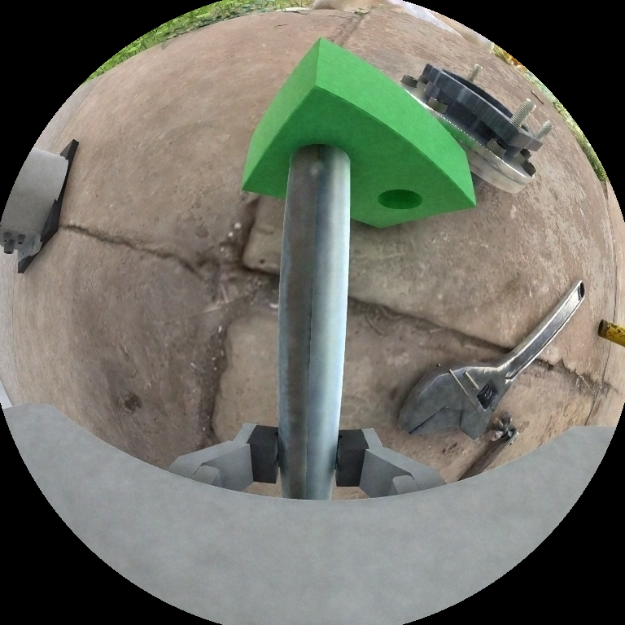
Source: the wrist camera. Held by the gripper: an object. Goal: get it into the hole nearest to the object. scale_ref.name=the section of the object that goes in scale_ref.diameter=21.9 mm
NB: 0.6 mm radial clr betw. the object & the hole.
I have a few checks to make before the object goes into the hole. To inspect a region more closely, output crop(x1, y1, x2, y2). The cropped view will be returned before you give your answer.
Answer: crop(140, 40, 500, 400)
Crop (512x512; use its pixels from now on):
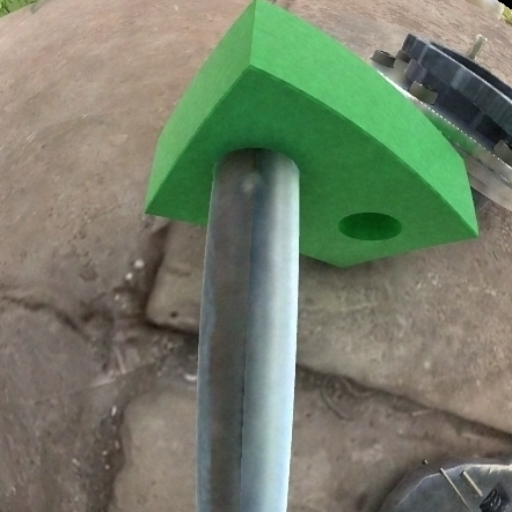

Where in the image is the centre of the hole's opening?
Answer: (256, 174)

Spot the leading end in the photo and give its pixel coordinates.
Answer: (256, 171)

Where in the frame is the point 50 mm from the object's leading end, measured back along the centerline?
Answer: (249, 363)

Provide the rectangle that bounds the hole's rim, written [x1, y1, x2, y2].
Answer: [212, 149, 300, 195]

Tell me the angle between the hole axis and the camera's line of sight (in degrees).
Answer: 55 degrees

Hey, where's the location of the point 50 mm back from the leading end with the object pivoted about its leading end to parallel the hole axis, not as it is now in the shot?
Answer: (246, 363)

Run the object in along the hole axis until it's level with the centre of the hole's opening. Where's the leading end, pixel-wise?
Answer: (256, 169)

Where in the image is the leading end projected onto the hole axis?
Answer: (256, 176)

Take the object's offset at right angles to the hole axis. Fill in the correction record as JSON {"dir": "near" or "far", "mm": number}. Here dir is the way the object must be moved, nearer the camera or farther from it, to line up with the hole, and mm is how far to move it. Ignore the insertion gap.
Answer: {"dir": "far", "mm": 2.7}

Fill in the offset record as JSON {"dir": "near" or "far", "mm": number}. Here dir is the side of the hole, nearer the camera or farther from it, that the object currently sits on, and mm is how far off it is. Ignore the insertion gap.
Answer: {"dir": "near", "mm": 2.7}

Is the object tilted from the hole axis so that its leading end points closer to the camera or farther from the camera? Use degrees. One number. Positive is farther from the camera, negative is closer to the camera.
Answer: 1
